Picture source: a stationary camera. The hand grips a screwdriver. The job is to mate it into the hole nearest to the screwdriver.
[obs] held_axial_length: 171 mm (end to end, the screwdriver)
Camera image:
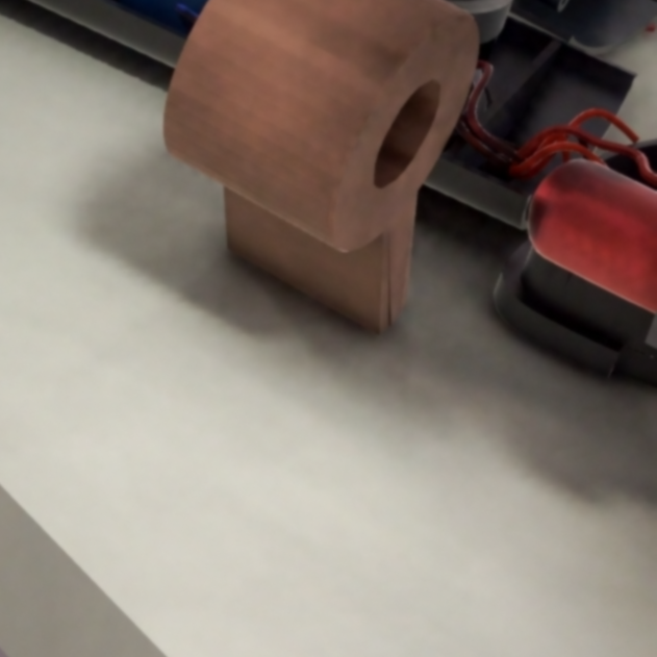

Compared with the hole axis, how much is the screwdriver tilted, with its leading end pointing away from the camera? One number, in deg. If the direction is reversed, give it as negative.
0
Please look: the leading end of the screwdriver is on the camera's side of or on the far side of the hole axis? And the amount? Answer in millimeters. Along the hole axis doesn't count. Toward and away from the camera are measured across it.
camera's side, 1.3 mm
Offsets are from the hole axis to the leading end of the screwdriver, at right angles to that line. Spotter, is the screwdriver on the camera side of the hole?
Yes
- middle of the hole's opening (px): (407,134)
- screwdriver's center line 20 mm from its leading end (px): (643,248)
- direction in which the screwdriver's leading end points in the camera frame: [-0.81, -0.47, 0.34]
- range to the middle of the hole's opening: 59.0 cm
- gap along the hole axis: 25.3 mm
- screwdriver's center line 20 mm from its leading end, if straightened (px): (642,249)
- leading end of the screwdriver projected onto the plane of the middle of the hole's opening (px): (410,123)
